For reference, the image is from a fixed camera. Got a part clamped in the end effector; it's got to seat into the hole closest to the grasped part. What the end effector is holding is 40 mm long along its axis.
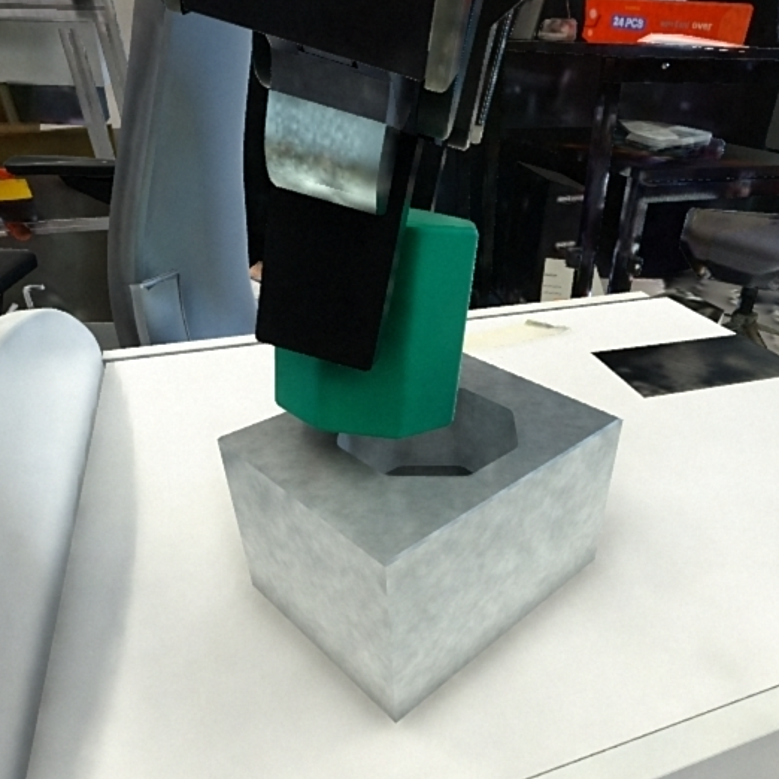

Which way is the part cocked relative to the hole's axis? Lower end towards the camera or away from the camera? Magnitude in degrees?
Towards, 7 deg

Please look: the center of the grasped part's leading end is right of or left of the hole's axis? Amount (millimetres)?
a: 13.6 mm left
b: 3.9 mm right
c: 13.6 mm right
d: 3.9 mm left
a

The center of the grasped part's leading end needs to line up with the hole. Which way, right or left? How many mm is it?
Right, 13.6 mm

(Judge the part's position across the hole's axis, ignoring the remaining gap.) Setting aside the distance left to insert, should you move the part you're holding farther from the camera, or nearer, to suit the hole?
Nearer

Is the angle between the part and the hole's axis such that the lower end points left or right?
Left

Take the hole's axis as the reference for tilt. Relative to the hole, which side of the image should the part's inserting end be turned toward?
Right

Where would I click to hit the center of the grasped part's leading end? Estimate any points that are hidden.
(367, 404)

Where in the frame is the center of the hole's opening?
(428, 426)

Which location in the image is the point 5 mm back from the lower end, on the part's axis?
(368, 383)

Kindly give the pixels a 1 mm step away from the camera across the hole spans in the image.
2.2

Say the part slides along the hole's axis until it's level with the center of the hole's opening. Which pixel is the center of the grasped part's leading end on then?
(368, 424)

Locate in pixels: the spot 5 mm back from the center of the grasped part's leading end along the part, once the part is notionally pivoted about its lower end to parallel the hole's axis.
(365, 384)

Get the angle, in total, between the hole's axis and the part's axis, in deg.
10 deg
